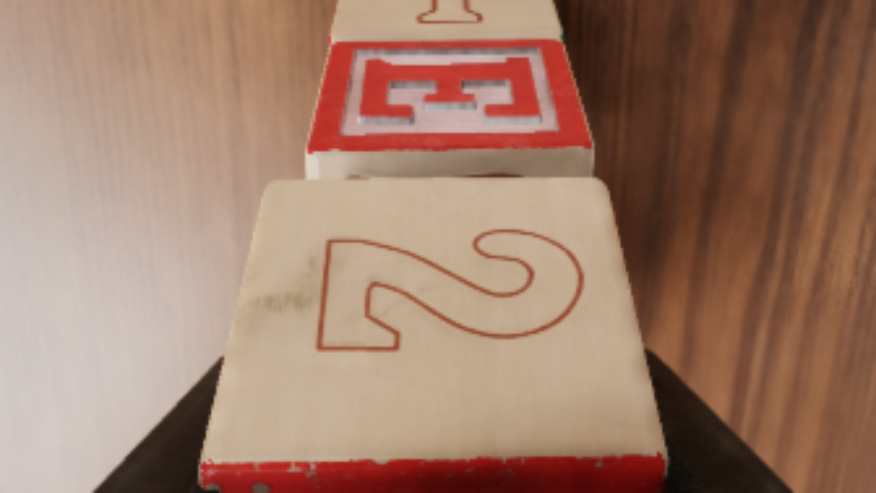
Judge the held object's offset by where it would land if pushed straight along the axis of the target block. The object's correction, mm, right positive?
1.5 mm

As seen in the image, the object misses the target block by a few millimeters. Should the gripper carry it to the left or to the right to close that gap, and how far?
To the right, 1.5 mm

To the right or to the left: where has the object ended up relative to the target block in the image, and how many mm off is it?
To the left, 1.5 mm

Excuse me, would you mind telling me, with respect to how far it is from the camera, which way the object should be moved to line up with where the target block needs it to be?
Farther from the camera

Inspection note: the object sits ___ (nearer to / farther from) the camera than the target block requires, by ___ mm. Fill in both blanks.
Nearer to, 4.6 mm

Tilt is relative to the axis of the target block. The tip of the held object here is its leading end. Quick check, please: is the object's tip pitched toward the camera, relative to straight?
Yes

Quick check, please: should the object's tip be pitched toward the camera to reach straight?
No

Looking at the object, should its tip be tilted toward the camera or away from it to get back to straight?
away
